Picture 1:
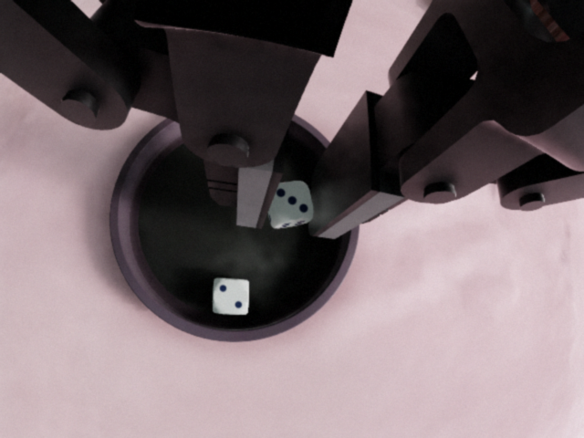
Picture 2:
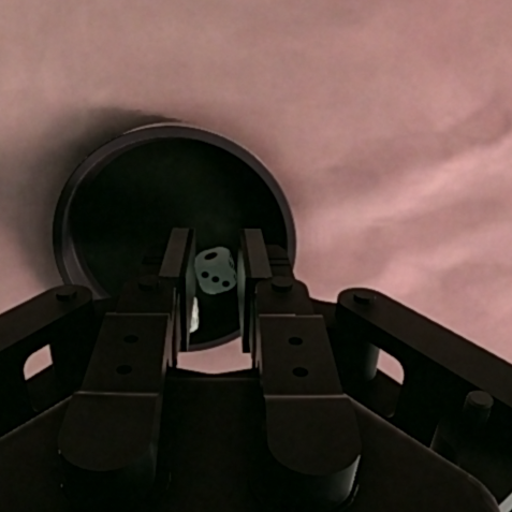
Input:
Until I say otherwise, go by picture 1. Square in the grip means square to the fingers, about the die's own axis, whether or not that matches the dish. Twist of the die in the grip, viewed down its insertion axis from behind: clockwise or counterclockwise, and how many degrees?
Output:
Counterclockwise 18°

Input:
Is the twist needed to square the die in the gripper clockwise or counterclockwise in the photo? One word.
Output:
clockwise

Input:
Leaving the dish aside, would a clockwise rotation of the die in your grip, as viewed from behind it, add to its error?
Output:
No

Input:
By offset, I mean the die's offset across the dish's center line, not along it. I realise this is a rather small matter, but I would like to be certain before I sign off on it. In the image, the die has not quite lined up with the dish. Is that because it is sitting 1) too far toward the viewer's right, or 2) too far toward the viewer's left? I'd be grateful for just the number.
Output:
1

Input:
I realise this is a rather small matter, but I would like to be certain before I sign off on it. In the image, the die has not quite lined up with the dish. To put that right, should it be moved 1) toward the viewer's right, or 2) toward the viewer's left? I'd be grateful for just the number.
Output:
2

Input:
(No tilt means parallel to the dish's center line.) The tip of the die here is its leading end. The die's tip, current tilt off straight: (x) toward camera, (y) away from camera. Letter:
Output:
y
